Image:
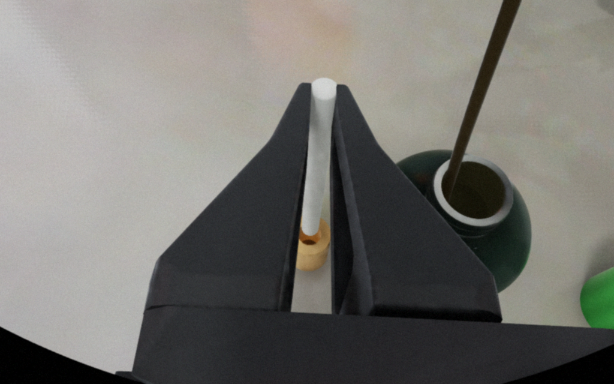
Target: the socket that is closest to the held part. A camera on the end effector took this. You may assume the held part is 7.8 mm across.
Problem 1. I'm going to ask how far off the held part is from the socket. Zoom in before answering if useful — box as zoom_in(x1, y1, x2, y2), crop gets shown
zoom_in(250, 170, 350, 270)
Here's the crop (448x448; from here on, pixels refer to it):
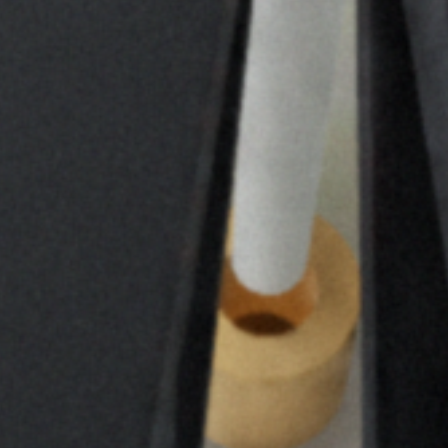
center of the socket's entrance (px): [266, 287]
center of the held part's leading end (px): [268, 262]
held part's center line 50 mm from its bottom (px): [291, 43]
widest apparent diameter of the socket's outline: 104 px
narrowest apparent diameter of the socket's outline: 96 px
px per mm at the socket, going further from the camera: 8.7
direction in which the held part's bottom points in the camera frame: [-0.03, 0.44, 0.90]
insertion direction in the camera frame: [-0.02, 0.44, 0.90]
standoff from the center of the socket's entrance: 3 mm
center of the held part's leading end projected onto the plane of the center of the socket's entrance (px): [268, 272]
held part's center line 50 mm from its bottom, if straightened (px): [285, 43]
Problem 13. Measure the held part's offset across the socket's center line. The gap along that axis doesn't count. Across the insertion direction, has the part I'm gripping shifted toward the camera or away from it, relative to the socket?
It has shifted away from the camera.
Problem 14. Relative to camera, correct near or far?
Near
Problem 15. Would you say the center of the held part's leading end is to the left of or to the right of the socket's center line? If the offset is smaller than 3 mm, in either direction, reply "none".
none
